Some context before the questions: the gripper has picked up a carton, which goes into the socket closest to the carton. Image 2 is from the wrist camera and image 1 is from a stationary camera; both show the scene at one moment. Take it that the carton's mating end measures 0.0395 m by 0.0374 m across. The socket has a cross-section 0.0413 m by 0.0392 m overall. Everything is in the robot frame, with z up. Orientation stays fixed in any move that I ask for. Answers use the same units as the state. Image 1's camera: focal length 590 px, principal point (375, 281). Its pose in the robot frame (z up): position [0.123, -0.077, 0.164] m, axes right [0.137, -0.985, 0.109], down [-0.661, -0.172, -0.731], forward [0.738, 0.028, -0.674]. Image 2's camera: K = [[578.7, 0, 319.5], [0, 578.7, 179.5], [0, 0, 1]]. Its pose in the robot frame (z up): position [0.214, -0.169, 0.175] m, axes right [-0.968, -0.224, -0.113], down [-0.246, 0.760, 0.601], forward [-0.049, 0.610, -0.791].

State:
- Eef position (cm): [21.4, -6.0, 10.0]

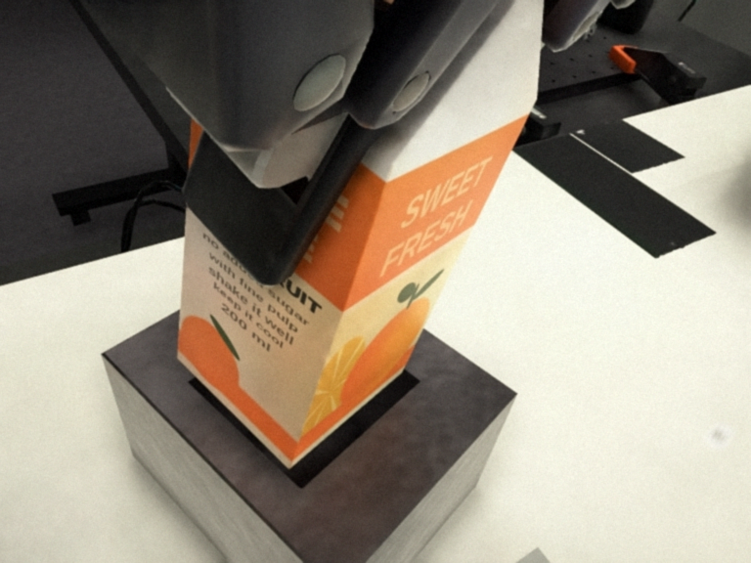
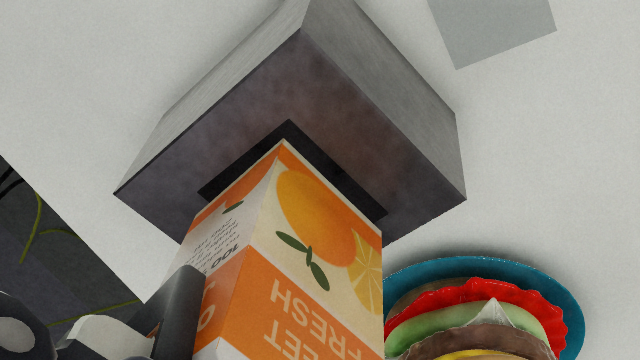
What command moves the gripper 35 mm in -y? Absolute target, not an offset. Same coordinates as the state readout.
[21.4, -9.5, 10.0]
